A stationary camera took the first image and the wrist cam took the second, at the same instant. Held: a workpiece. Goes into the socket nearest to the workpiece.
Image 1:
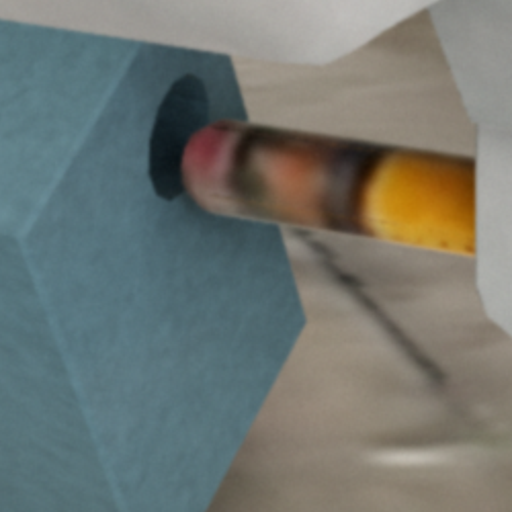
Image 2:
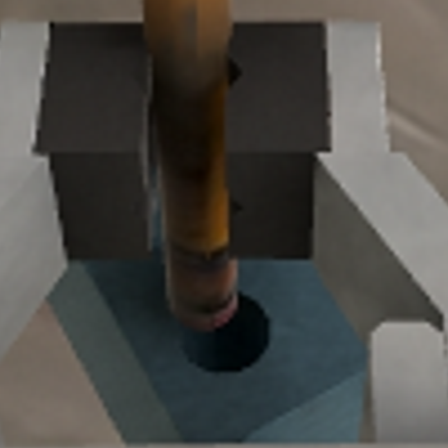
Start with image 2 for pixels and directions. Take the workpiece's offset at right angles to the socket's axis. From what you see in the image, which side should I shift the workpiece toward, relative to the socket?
The right
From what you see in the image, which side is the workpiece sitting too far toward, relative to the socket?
The left
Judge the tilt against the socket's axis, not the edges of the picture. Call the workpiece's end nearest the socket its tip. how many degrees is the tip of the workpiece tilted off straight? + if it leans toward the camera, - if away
-4°
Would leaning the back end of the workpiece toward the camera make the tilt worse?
Yes
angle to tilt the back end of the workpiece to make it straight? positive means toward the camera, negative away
-4°
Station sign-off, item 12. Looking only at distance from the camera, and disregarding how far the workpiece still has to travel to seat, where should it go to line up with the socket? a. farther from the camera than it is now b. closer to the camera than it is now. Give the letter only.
b
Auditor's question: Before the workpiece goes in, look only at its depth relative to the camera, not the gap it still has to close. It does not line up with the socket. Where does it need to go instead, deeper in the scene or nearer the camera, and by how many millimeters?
Nearer the camera, 3.2 mm
